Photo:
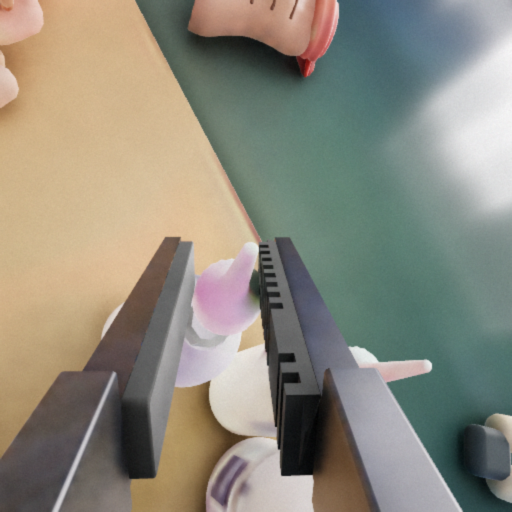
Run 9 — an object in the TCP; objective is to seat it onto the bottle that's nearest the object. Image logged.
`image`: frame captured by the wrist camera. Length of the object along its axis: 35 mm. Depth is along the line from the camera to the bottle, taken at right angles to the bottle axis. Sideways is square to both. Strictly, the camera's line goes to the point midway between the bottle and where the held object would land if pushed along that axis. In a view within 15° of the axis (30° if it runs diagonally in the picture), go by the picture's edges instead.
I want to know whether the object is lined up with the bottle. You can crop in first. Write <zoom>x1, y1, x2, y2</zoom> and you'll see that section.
<zoom>110, 140, 350, 380</zoom>
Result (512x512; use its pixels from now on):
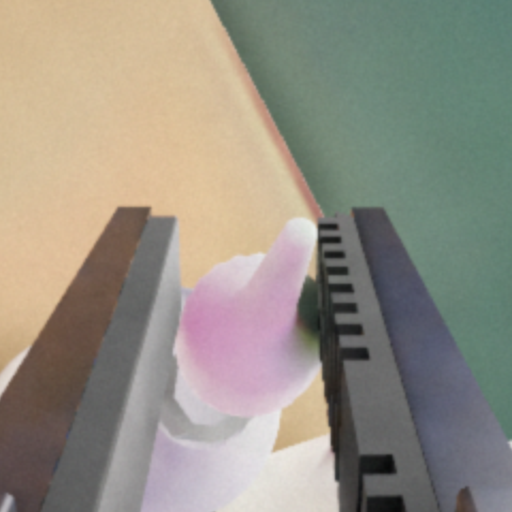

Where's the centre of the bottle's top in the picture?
(212, 387)

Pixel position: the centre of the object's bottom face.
(245, 348)

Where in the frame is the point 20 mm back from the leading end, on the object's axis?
(269, 290)

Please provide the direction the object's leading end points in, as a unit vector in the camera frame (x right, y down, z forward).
[-0.18, 0.38, 0.91]

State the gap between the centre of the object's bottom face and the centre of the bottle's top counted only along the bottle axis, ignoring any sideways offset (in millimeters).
6.0

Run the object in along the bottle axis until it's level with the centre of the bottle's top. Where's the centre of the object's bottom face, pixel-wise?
(230, 356)

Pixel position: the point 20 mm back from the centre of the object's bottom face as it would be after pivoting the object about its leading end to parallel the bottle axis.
(310, 314)

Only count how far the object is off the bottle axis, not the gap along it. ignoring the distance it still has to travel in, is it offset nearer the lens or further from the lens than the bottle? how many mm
further from the lens, 3.7 mm

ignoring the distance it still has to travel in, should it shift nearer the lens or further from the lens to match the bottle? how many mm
nearer the lens, 3.7 mm

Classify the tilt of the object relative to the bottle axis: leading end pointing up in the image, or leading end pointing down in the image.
down

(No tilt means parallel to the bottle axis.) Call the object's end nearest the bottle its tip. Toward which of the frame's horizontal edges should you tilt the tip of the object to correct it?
Toward the top edge

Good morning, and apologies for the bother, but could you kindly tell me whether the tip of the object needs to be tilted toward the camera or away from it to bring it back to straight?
Toward

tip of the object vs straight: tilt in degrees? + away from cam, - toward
+8°
